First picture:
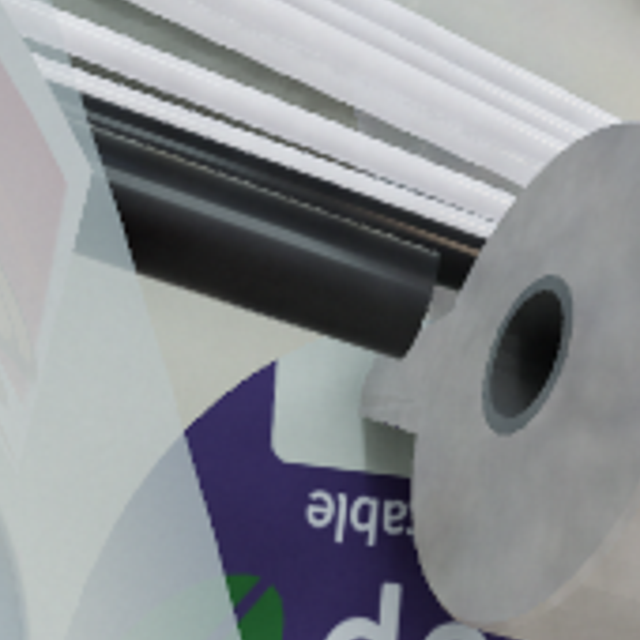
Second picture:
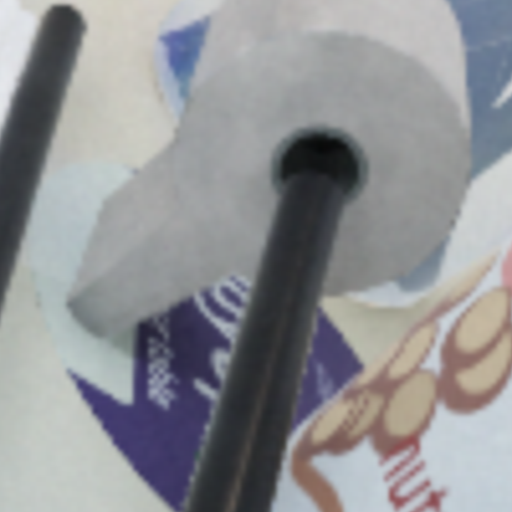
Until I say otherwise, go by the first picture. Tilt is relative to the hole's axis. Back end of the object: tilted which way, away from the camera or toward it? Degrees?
Away from the camera, 6°

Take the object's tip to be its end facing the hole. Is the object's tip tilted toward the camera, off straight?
Yes.

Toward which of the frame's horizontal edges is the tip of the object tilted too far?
Toward the top edge
